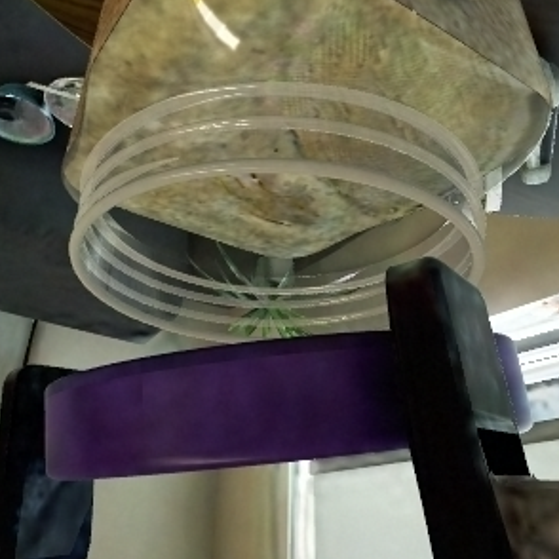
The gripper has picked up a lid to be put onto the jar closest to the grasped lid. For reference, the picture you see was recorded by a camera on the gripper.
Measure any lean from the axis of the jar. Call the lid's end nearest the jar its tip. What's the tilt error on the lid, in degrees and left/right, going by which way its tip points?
7° left
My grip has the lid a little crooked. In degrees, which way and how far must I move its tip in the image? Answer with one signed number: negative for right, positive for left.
-7°
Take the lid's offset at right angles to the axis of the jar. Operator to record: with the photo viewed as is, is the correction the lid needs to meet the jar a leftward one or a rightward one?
Leftward
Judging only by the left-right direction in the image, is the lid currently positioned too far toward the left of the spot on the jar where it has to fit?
No
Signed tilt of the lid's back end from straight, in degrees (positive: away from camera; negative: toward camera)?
+10°
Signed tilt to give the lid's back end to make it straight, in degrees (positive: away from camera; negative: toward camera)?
-10°
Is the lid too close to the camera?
No.
